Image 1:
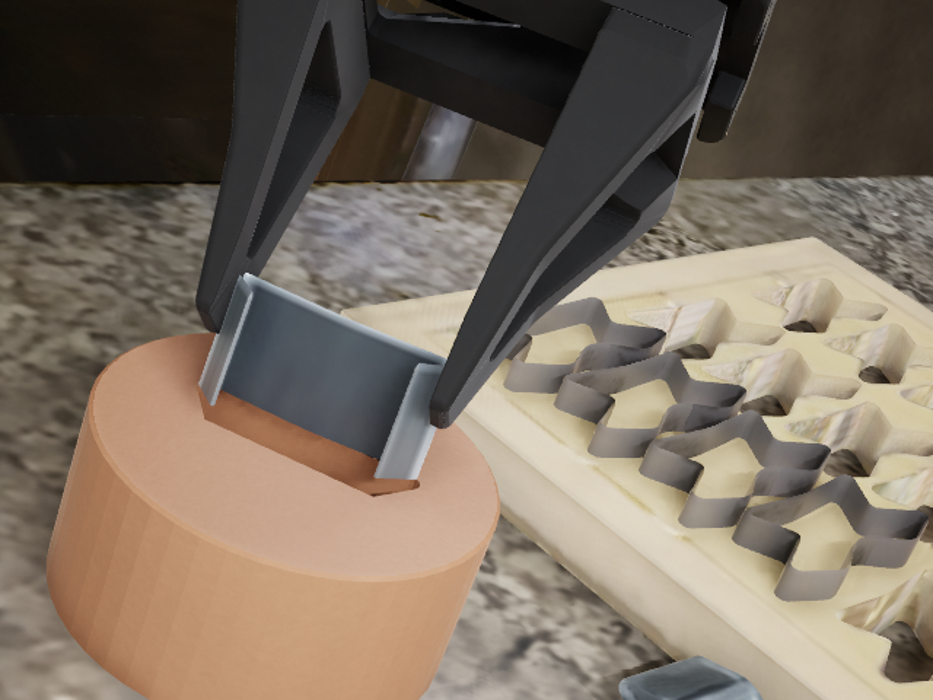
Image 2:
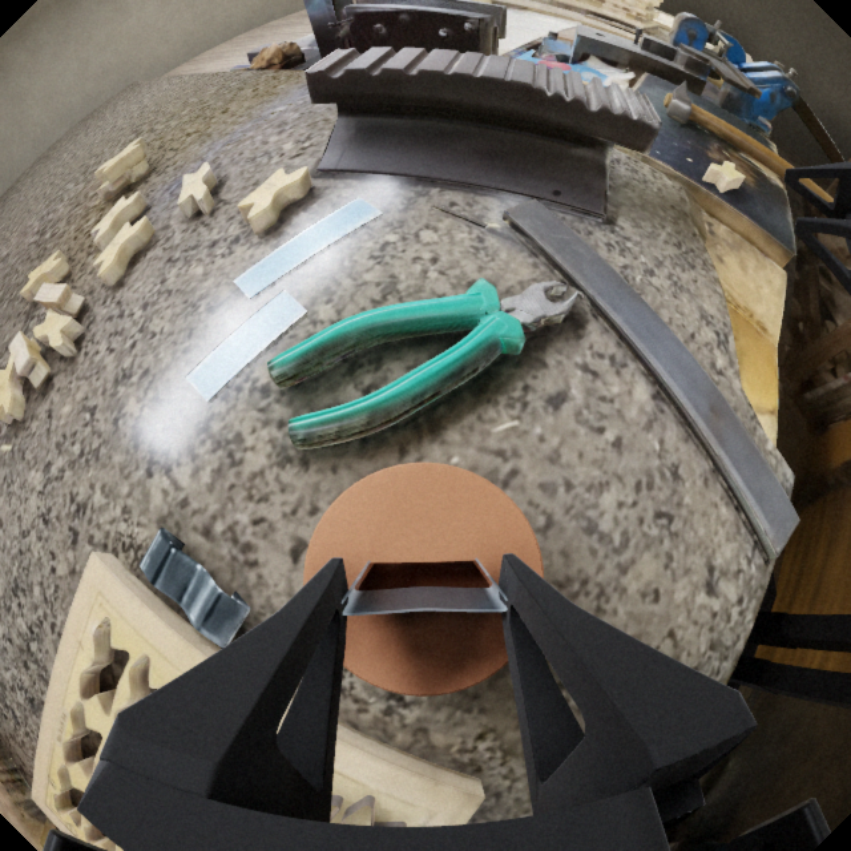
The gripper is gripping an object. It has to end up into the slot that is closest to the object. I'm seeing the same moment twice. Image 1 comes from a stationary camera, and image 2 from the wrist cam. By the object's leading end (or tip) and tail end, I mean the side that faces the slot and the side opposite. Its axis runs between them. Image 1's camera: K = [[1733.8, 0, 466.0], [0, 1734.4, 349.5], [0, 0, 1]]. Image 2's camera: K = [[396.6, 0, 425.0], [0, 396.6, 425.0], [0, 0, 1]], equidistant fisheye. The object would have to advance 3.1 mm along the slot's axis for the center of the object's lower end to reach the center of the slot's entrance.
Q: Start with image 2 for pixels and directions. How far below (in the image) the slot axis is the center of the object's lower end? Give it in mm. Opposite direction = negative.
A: -1.8
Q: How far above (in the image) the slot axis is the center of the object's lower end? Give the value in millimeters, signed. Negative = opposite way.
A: 1.8
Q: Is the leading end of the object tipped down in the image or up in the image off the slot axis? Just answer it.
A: Up
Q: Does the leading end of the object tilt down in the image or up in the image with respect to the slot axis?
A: Up
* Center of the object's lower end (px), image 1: (301, 434)
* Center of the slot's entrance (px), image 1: (300, 444)
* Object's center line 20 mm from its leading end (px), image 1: (336, 340)
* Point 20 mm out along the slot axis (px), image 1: (330, 357)
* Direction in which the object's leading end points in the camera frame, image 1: [-0.35, 0.90, 0.25]
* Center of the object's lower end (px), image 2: (423, 576)
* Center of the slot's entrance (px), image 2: (423, 581)
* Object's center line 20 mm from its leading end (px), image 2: (423, 593)
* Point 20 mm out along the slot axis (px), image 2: (422, 585)
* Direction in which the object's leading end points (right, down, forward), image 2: [-0.02, 0.13, 0.99]
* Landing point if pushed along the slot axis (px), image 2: (423, 576)
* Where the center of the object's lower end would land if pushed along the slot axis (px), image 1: (297, 447)
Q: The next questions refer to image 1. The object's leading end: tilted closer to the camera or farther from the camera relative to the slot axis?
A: Closer
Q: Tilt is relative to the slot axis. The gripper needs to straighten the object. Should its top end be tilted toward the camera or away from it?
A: toward
